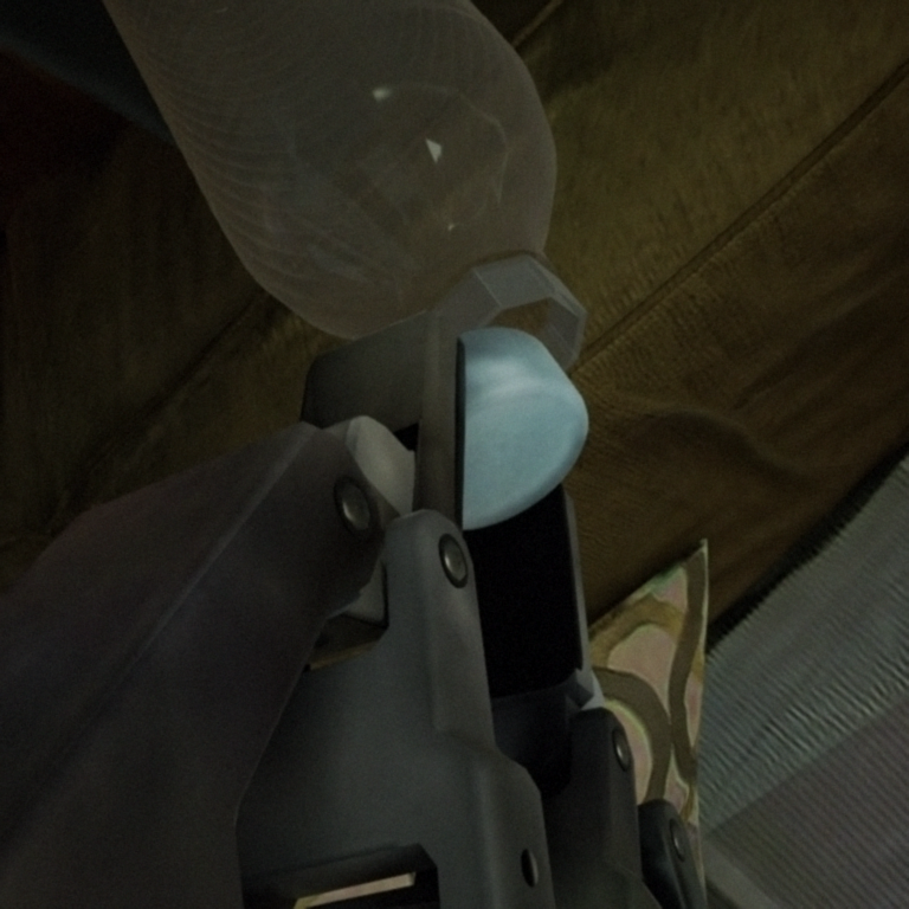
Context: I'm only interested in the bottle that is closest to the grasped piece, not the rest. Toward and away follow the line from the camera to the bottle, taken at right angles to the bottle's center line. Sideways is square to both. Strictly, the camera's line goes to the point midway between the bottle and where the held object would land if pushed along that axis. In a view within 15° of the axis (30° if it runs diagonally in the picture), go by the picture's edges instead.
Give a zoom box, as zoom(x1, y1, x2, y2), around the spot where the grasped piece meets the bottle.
zoom(190, 140, 690, 640)
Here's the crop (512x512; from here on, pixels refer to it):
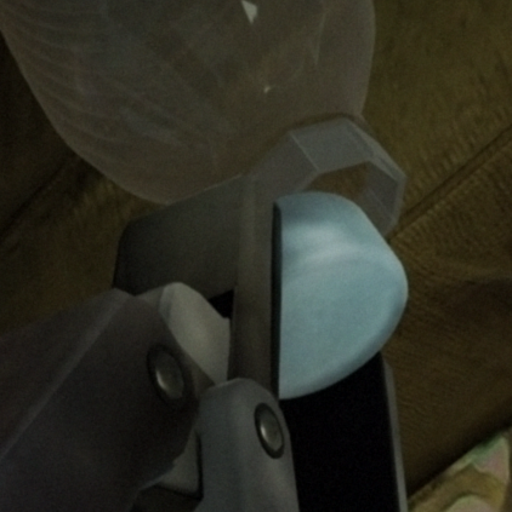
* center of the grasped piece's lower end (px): (279, 271)
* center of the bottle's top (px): (337, 220)
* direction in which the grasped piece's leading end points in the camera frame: [-0.41, -0.69, 0.60]
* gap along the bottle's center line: 4.1 mm
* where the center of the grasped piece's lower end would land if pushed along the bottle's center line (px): (268, 253)
